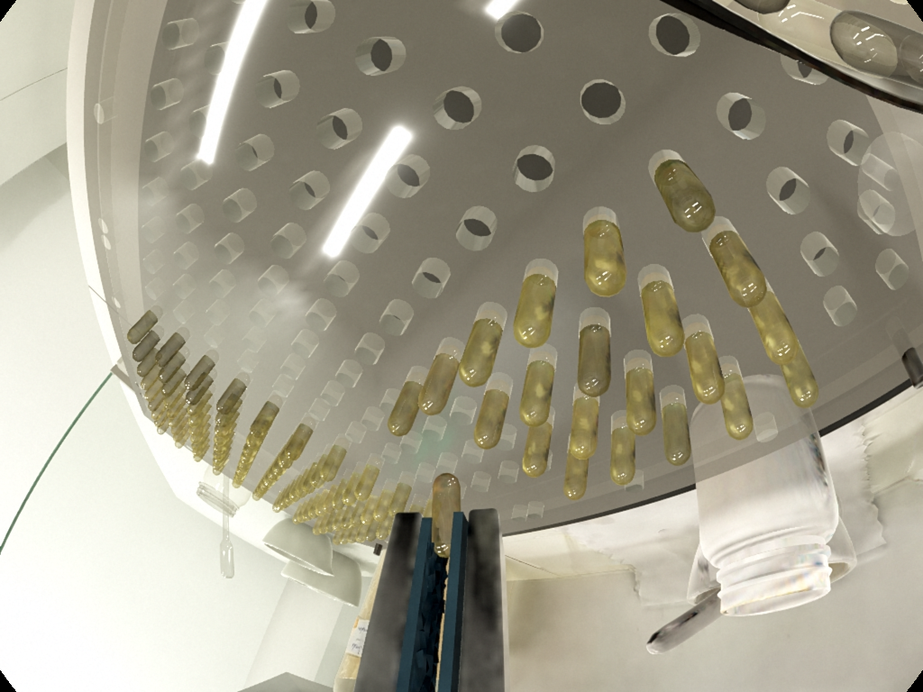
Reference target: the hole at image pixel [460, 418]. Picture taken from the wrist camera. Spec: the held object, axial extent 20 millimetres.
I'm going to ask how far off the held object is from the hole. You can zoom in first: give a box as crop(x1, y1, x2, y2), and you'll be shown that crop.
crop(250, 300, 560, 610)
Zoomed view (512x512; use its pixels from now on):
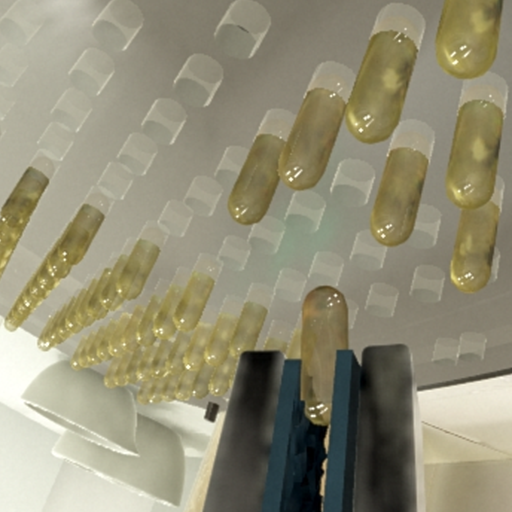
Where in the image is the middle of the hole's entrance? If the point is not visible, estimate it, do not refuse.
(348, 196)
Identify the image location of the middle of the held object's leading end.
(325, 287)
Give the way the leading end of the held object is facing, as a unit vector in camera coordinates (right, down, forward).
[-0.02, -0.71, 0.71]
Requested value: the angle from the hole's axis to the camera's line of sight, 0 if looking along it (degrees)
57 degrees
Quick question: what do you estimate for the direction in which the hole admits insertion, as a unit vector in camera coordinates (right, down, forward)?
[0.25, -0.68, 0.68]
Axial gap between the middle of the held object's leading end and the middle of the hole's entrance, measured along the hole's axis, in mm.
21 mm
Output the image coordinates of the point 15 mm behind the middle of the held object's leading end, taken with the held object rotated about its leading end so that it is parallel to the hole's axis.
(292, 387)
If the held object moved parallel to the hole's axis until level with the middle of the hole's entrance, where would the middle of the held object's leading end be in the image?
(362, 169)
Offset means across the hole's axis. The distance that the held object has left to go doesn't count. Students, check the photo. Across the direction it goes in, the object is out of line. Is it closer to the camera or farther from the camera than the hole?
Closer
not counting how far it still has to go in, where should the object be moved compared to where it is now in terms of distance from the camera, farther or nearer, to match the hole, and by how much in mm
farther, 8 mm
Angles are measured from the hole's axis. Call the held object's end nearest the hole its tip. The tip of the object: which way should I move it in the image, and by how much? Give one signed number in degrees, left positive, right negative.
-15°
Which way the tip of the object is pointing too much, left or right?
It points too much to the left.
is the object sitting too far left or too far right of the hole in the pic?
too far right
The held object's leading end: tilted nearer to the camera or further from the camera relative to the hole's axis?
further
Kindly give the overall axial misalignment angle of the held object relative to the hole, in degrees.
16 degrees
